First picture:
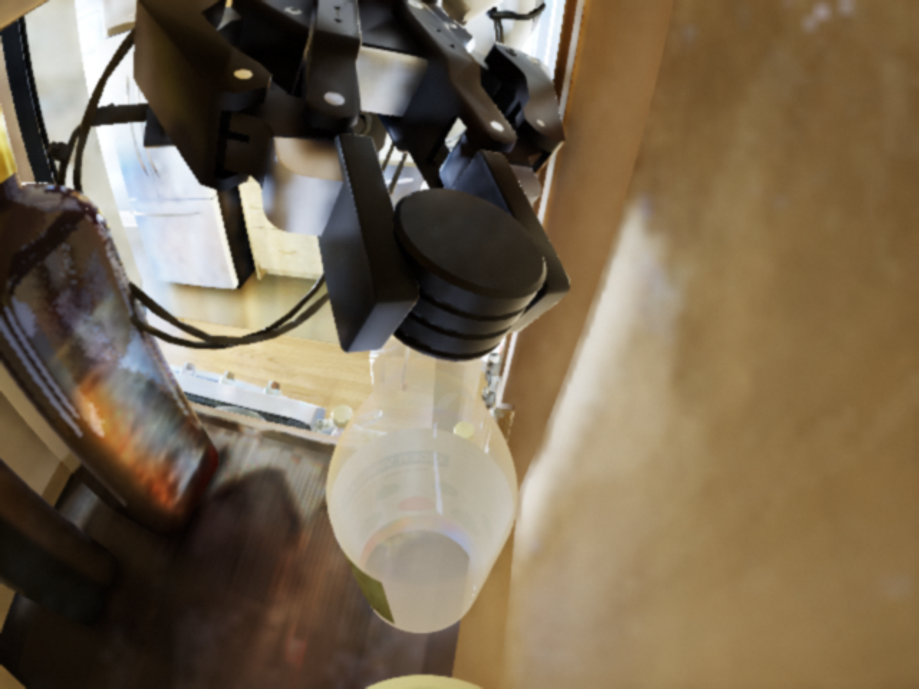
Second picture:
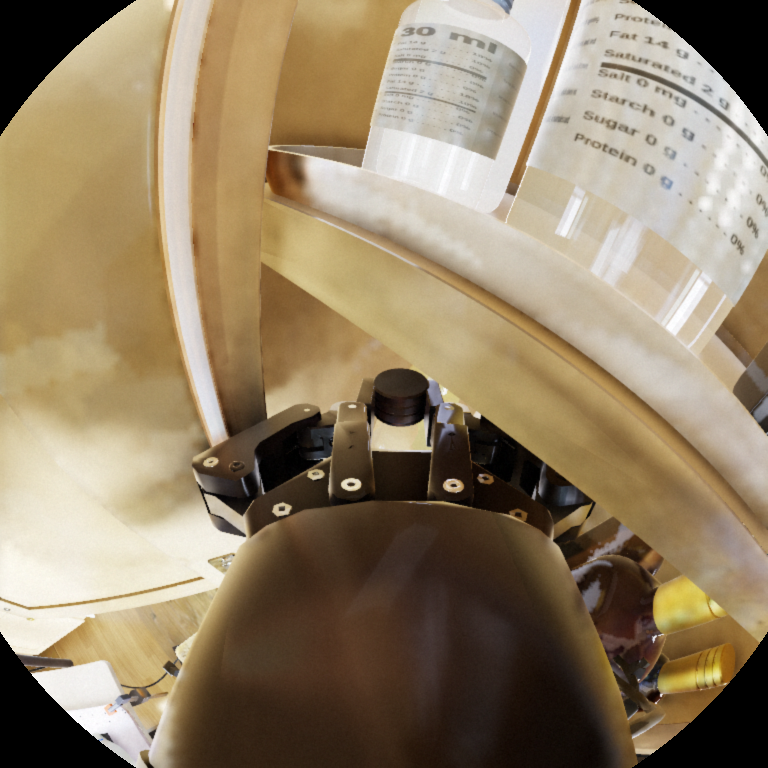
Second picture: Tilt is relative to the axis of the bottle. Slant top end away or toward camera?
toward
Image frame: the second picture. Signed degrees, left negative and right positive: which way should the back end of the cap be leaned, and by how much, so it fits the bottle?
+16°
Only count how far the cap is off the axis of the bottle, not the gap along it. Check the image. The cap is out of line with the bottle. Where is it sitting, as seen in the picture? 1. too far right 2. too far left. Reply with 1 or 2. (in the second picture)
2
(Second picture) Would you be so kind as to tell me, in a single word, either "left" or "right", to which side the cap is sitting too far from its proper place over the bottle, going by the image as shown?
left
